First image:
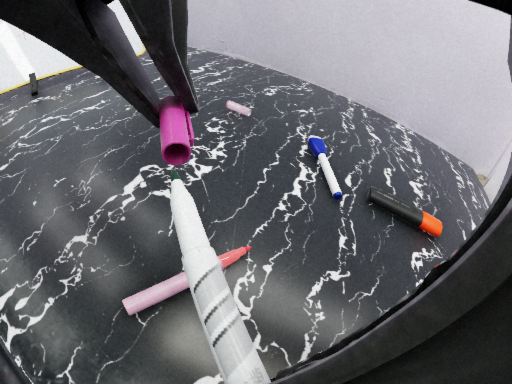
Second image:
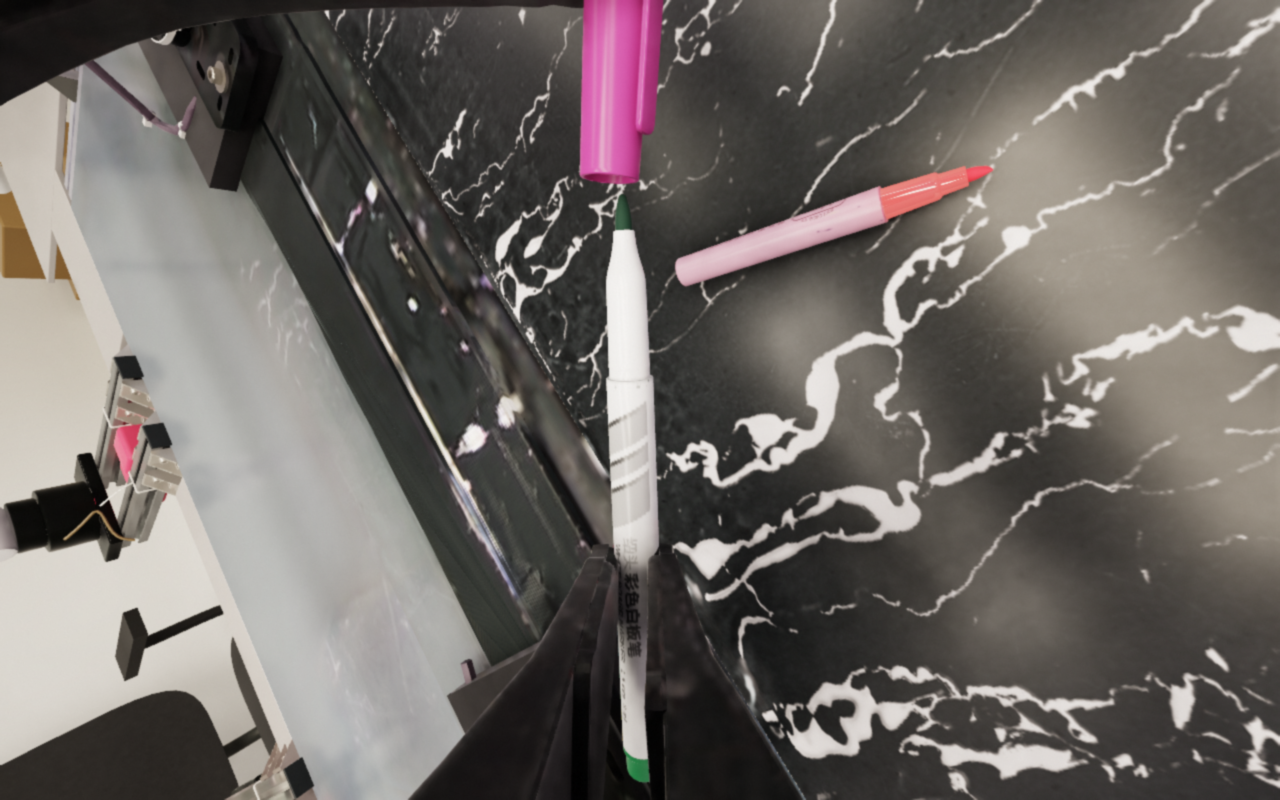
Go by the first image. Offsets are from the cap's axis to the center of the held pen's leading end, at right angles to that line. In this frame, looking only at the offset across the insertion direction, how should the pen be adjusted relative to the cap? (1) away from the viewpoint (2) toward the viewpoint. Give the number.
2

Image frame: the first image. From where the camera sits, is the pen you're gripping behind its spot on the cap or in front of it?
Behind

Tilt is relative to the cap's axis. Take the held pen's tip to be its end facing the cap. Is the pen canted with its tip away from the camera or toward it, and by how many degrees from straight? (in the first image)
Tip toward the camera, 2.7°

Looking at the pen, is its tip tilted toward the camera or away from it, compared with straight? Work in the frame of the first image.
toward

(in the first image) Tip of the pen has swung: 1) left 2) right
1

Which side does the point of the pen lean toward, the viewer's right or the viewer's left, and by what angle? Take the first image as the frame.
The viewer's left, 5.1°

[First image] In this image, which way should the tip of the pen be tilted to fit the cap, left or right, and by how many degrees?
Right, 5.1 degrees

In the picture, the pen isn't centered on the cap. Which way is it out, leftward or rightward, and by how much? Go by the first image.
Leftward, 1.9 mm
